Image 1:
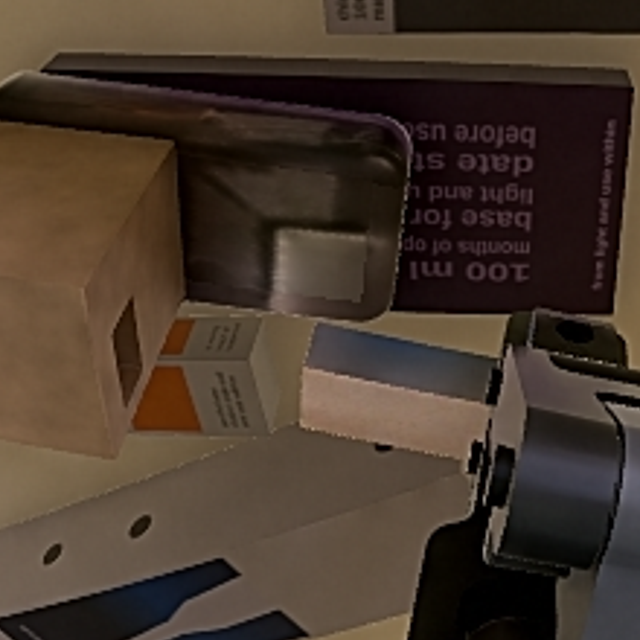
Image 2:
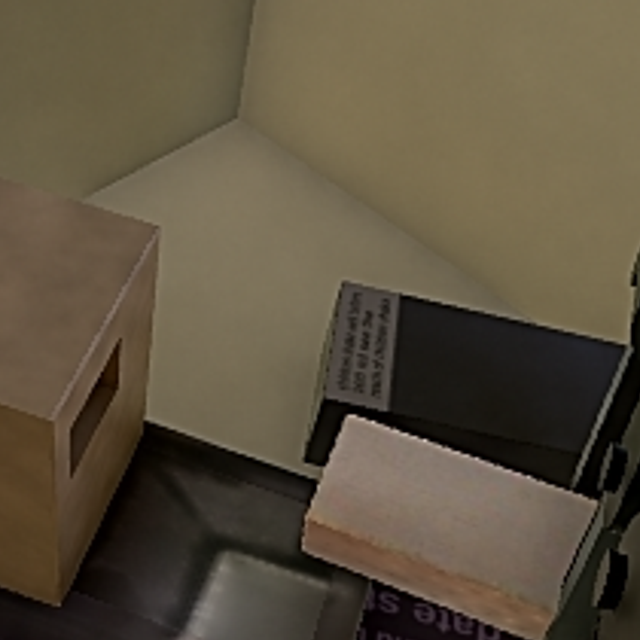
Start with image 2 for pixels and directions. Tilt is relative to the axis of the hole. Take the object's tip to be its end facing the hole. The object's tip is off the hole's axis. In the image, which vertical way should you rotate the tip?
Down
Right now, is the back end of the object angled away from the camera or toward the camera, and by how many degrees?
Toward the camera, 6 degrees
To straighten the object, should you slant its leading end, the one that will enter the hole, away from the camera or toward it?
toward
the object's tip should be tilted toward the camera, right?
yes
